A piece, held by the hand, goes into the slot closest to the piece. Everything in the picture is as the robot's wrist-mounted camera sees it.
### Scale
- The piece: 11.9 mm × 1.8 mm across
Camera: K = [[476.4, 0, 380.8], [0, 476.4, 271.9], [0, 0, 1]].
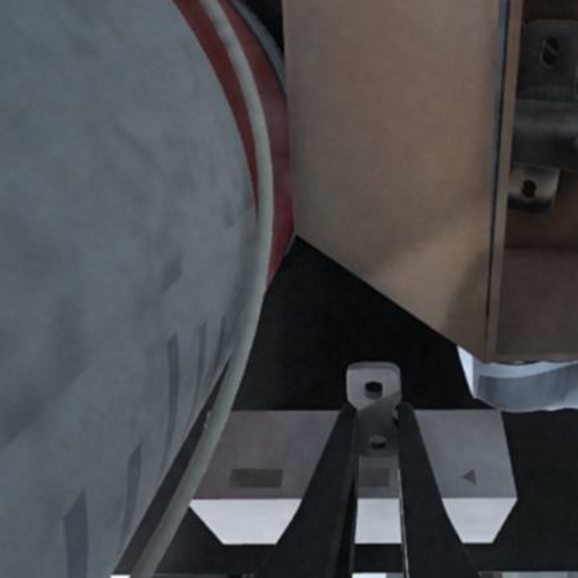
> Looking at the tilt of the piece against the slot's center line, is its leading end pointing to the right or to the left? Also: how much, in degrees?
Right, 1 deg
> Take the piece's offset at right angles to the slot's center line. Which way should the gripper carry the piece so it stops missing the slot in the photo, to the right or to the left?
It should carry it to the left.
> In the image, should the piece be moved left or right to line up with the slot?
Left
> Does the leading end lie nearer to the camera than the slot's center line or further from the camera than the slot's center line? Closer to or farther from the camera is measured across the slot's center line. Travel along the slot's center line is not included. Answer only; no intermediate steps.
Nearer
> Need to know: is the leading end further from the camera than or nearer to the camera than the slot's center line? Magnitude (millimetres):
Nearer, 3.1 mm
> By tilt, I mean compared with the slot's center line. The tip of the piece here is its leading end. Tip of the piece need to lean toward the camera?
No
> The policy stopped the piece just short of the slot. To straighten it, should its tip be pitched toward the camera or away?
Its tip should be pitched away from the camera.
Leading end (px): (378, 454)
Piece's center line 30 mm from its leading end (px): (374, 389)
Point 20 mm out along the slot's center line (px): (360, 449)
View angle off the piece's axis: 27 deg
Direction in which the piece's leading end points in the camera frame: [0.03, 0.74, 0.68]
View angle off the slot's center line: 20 deg
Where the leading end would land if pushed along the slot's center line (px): (379, 486)
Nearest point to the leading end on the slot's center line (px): (360, 444)
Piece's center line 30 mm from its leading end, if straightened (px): (377, 397)
